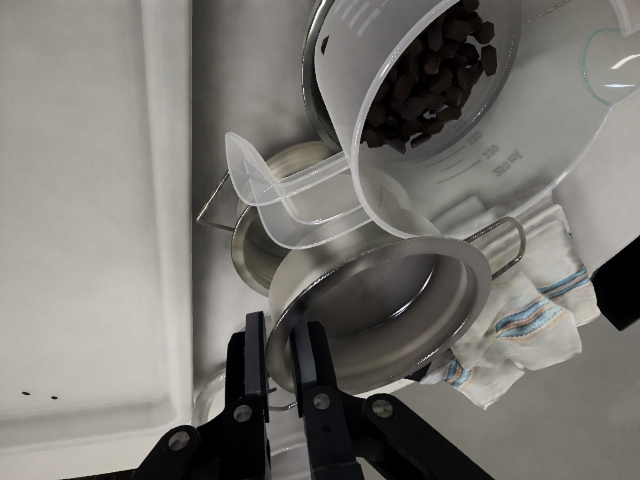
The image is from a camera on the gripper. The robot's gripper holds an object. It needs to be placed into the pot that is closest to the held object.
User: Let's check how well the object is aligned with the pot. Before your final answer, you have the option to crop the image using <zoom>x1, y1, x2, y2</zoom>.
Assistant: <zoom>130, 90, 520, 480</zoom>
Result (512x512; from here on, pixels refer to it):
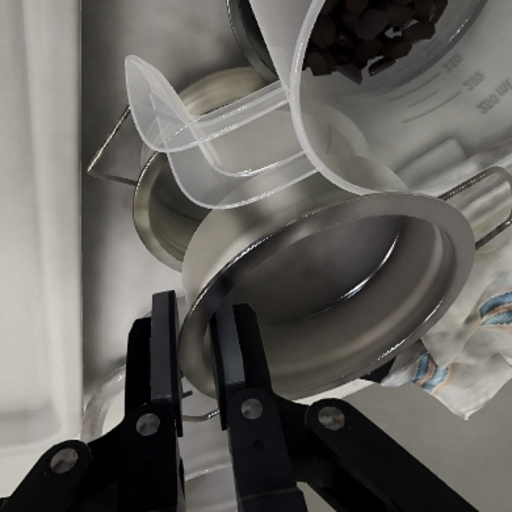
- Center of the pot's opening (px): (257, 203)
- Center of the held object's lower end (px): (298, 249)
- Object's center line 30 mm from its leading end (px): (334, 317)
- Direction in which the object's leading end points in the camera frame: [-0.31, -0.63, 0.72]
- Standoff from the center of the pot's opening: 30 mm
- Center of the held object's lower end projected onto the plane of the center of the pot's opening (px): (274, 193)

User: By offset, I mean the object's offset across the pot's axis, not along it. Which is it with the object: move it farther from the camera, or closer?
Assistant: Move it farther from the camera, 2 mm.

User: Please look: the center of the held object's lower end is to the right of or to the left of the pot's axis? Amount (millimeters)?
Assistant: Right, 8 mm

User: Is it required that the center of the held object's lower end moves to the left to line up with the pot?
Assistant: Yes

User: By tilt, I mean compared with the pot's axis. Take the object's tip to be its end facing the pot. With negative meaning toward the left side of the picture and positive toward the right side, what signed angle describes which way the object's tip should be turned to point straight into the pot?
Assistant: +5°

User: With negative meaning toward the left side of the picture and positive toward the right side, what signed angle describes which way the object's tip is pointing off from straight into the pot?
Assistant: -5°
